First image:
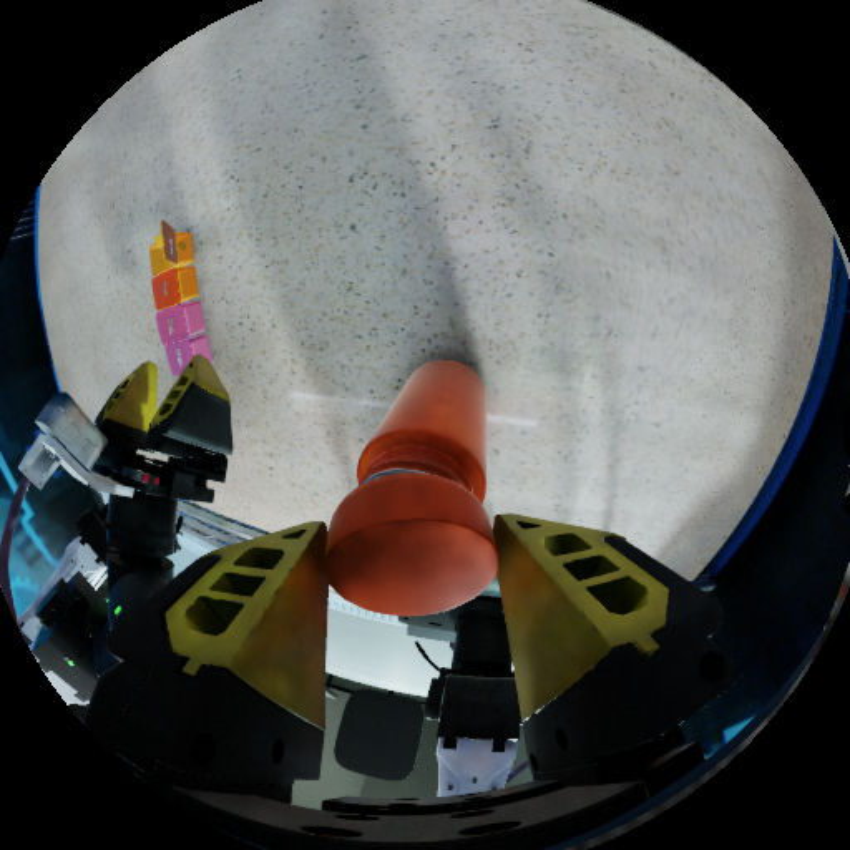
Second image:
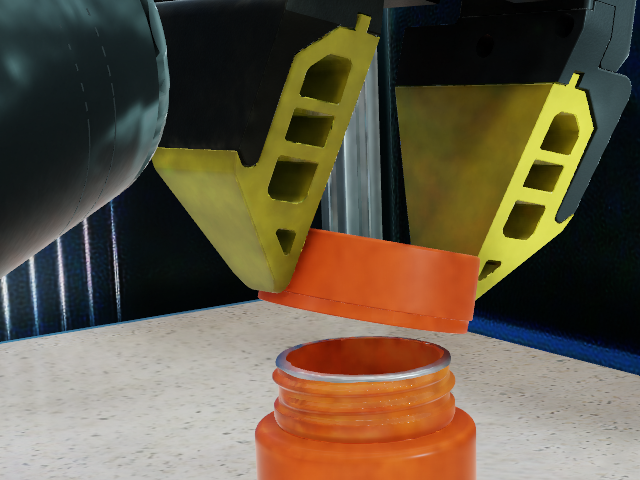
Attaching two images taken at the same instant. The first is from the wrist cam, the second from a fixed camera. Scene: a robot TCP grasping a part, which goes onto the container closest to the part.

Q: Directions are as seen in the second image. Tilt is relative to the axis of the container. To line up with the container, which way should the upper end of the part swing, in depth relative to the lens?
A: Toward the lens
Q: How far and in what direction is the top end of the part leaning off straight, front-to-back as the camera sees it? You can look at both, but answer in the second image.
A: 9° away from the camera
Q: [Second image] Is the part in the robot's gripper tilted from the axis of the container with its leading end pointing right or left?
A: Left
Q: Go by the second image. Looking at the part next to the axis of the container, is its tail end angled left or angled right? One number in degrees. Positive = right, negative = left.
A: 11
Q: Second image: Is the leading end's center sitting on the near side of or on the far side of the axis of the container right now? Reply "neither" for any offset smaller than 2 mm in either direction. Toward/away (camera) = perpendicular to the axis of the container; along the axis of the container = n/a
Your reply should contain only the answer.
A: Far side
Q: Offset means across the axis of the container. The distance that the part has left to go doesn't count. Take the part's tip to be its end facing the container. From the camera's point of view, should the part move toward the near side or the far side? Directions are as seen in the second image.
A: Toward the near side.
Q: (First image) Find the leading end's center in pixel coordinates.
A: (409, 532)
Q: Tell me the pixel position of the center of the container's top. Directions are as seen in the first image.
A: (410, 517)
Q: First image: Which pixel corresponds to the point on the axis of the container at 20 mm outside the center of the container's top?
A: (396, 562)
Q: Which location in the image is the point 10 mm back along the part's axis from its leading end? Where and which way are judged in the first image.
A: (411, 556)
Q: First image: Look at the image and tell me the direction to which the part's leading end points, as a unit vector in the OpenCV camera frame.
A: [-0.08, -0.48, 0.88]
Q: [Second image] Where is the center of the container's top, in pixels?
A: (363, 355)
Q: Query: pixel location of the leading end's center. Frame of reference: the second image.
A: (361, 315)
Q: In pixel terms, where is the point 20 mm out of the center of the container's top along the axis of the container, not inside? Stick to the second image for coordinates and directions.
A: (360, 271)
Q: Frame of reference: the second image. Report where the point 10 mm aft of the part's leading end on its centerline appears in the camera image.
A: (369, 273)
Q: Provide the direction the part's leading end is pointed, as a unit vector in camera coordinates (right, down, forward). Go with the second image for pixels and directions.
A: [-0.17, 0.99, 0.00]
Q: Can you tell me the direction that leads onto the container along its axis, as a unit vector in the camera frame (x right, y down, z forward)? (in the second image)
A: [0.03, 0.99, 0.16]
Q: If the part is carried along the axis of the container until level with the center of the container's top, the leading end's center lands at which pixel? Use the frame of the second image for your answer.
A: (363, 352)
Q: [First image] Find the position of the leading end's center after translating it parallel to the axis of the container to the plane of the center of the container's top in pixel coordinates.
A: (415, 513)
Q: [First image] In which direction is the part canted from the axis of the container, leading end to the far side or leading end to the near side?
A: Far side
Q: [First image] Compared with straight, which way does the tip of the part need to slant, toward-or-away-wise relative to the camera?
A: Toward the camera
